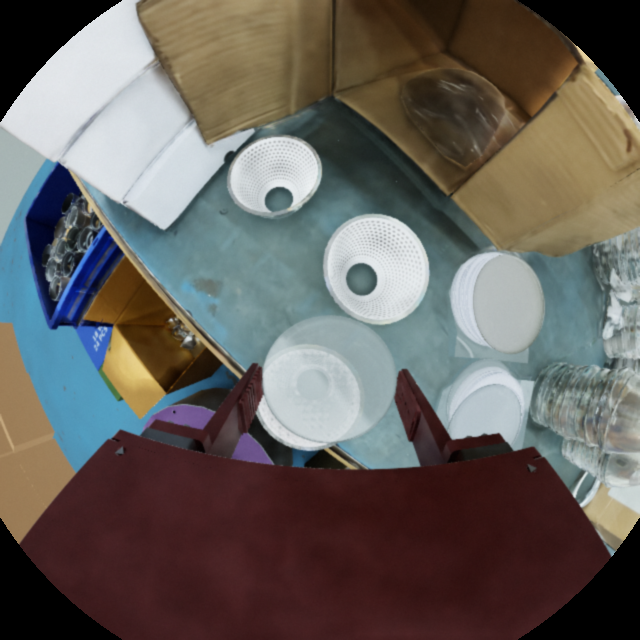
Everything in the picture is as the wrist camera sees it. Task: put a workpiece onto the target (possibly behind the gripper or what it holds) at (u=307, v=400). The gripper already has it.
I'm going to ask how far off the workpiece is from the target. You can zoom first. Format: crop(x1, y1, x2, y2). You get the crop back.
crop(180, 290, 450, 560)
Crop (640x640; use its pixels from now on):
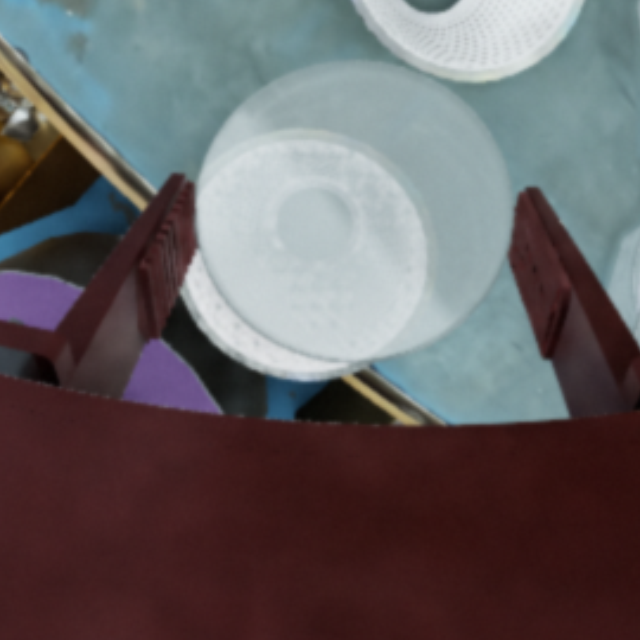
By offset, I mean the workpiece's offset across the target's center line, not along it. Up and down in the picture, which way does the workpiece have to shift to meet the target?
Down
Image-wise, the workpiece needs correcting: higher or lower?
Lower
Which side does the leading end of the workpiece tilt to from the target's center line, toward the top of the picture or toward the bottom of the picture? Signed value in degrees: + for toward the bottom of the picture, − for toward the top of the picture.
-5
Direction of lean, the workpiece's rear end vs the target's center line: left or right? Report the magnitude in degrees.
0 degrees
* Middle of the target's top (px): (303, 262)
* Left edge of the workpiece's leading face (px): (196, 217)
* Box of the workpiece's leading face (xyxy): [196, 60, 511, 359]
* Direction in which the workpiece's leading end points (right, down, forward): [0.04, -0.06, 1.00]
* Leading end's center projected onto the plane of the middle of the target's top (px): (354, 212)
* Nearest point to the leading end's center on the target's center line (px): (299, 273)
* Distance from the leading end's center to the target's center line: 21 mm
